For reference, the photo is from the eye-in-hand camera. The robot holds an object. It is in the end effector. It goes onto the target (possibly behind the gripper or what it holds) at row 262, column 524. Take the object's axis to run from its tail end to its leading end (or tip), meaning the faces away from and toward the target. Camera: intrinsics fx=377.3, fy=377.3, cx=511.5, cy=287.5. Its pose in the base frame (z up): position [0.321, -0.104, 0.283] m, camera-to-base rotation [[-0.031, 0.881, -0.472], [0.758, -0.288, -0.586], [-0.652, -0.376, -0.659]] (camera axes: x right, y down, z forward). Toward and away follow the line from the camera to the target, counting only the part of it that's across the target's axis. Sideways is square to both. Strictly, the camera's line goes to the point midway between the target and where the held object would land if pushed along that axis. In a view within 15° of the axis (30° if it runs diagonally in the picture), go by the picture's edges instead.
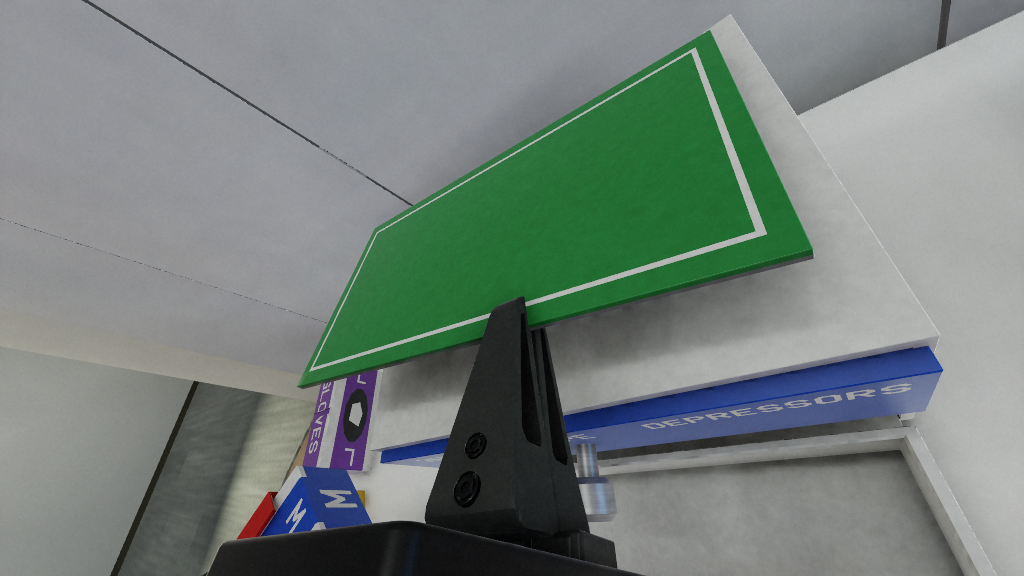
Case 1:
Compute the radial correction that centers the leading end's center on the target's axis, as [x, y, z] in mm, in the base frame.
[-1.7, 1.4, 0.0]

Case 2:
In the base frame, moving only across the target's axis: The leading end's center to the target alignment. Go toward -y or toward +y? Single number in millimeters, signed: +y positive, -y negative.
1.4

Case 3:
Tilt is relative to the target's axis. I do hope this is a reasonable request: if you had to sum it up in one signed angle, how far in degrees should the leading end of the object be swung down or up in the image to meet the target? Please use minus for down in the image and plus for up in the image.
+9.8°

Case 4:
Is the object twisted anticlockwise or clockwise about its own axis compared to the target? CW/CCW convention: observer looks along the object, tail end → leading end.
clockwise

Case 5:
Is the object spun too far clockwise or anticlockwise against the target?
clockwise

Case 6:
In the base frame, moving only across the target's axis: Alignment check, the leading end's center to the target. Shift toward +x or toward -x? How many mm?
1.7 mm -x

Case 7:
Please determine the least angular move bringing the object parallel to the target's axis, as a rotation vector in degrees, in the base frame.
[4, 10, 0]
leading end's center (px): (479, 237)
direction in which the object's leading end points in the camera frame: [0.59, 0.54, 0.60]

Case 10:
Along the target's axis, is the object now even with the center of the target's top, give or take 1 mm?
no
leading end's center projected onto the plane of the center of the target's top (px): (522, 266)
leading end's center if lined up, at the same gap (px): (482, 234)
